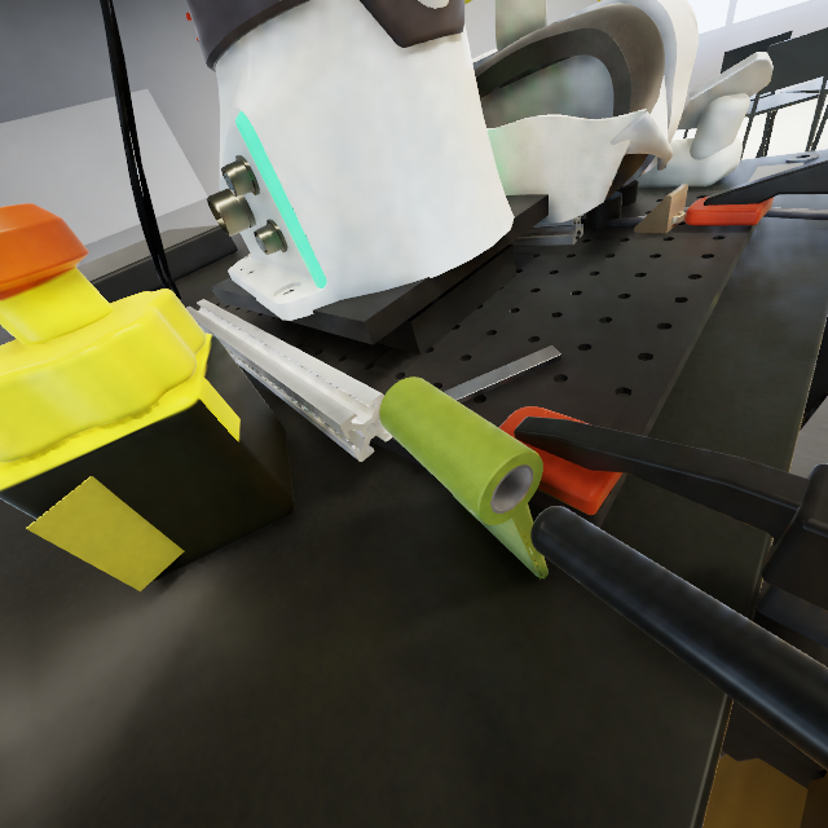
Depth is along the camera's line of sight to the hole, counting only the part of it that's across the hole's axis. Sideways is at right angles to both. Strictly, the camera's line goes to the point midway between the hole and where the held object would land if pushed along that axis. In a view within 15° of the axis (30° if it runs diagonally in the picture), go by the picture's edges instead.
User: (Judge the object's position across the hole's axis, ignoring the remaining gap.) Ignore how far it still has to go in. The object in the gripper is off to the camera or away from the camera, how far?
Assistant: Away from the camera, 1 mm.
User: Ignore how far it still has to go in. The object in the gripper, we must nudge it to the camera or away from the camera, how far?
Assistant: To the camera, 1 mm.
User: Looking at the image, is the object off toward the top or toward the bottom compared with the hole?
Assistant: It's off toward the bottom of the image.
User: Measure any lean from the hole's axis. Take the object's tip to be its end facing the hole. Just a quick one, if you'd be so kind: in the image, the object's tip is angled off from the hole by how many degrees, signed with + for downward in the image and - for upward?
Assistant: +4.9°
